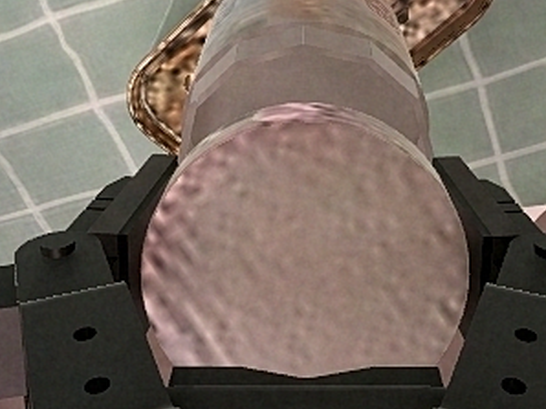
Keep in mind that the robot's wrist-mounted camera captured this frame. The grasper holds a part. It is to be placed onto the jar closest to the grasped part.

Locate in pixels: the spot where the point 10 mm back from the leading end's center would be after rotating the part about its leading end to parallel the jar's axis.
(306, 291)
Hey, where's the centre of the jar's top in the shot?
(305, 158)
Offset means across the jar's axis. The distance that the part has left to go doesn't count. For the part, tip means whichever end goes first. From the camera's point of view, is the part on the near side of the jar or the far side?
The far side.
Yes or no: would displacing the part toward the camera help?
Yes
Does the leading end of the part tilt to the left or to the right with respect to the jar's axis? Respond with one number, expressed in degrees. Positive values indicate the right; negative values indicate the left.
0
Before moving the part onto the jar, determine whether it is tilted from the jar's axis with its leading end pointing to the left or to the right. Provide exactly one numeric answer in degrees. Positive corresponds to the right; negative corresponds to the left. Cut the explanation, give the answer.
0
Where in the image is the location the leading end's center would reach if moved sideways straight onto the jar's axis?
(306, 206)
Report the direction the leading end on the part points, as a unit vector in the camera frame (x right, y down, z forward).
[-0.02, -0.16, 0.99]
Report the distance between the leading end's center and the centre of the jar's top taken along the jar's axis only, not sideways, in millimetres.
14.1 mm
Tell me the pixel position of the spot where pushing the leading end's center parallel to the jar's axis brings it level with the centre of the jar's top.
(305, 199)
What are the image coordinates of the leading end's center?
(305, 249)
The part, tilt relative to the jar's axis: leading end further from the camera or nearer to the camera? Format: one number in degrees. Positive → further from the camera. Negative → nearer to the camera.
16
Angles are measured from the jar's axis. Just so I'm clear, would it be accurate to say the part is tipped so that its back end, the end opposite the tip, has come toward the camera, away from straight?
Yes
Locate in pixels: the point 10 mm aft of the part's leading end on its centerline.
(305, 277)
